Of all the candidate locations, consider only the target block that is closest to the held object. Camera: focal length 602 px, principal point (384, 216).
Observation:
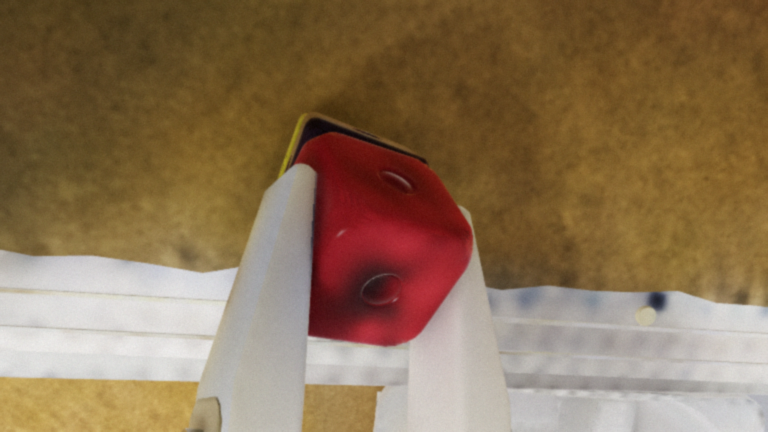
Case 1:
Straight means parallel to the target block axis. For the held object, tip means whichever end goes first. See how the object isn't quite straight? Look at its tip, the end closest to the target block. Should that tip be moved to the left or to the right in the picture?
Right
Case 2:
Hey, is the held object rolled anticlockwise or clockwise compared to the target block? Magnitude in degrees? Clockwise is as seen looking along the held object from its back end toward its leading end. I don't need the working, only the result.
clockwise, 2°
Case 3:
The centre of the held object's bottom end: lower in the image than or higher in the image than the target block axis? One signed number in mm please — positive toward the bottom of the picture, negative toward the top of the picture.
-4
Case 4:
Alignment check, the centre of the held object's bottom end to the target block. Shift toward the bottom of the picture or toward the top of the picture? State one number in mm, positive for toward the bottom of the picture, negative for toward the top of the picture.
+4
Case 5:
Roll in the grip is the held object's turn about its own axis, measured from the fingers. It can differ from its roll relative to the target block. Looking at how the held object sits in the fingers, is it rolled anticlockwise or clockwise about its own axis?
clockwise
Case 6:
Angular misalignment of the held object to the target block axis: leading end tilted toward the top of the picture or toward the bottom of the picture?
up
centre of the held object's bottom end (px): (345, 197)
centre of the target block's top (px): (349, 202)
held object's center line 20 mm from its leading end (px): (366, 250)
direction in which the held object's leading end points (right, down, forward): [-0.28, -0.59, 0.75]
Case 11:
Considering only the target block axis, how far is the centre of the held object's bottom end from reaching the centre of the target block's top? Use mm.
Hard to tell when looking along the axis: roughly 0 to 17 mm. A side view would settle it.
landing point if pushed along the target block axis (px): (342, 189)
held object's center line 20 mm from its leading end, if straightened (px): (351, 214)
